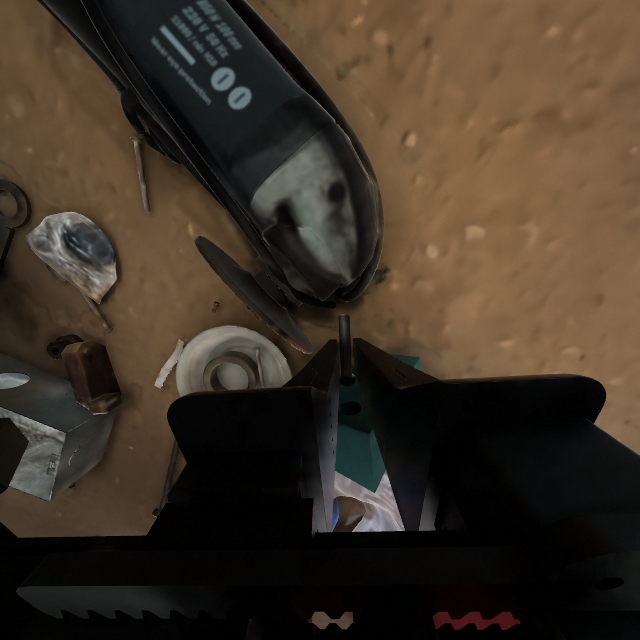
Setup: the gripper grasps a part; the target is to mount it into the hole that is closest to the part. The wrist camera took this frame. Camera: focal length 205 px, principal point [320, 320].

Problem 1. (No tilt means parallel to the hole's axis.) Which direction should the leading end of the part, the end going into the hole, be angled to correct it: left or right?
right
